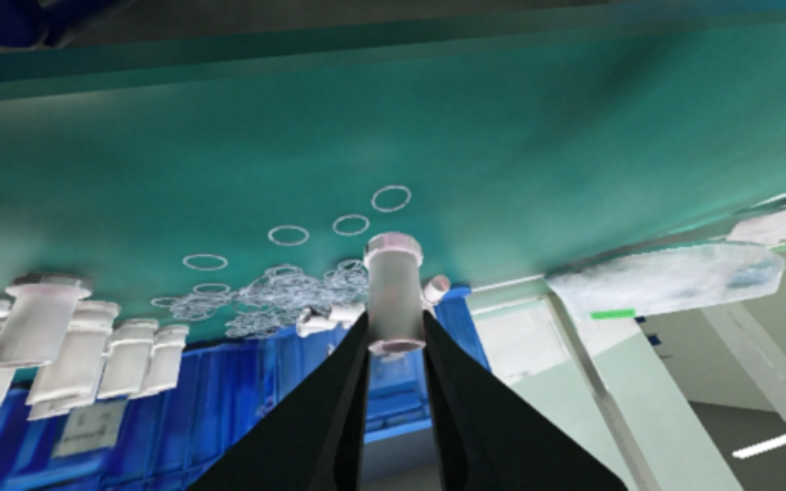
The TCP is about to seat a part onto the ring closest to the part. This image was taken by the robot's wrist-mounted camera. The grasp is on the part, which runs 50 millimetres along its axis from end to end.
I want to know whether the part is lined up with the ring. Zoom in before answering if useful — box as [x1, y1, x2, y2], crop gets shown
[260, 120, 550, 410]
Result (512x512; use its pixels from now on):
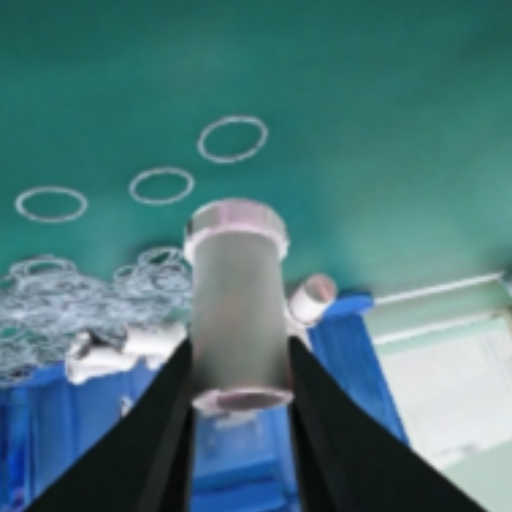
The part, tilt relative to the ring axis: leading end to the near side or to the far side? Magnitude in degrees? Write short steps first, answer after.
If it were straight, the part would be seen about 65° from end-on
It's seen about 56° from end-on
Its back end leans 65 - 56 = 9° to the near side, so its leading end points to the far side
Final answer: 9° to the far side
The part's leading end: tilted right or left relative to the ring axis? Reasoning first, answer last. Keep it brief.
Leading end at (234, 223)
50 mm back along its center line: (242, 400)
If it were straight, that would be at (276, 399)
The difference has a component of 31.4 px left
At about 4.13 px/mm, that's 31.4 / 4.13 = 7.6 mm
Its back end leans asin(7.6 / 50) = 9° that way, so its leading end points right
Final answer: right
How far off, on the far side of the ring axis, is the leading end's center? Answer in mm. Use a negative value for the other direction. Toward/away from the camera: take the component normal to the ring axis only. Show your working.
Leading end at (234, 223), ring at (232, 141)
Gap along the axis ≈ 31.3 mm
Pushed straight on, it lands at (214, 140)
Its miss has a component of 5.5 px to the near side
Scale that way ≈ 1.79 px/mm
Offset = 5.5 / 1.79 = 3.1 mm
Final answer: -3.1
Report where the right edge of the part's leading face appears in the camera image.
(278, 218)
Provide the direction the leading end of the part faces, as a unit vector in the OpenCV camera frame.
[-0.04, -0.83, 0.56]
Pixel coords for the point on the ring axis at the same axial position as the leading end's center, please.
(253, 223)
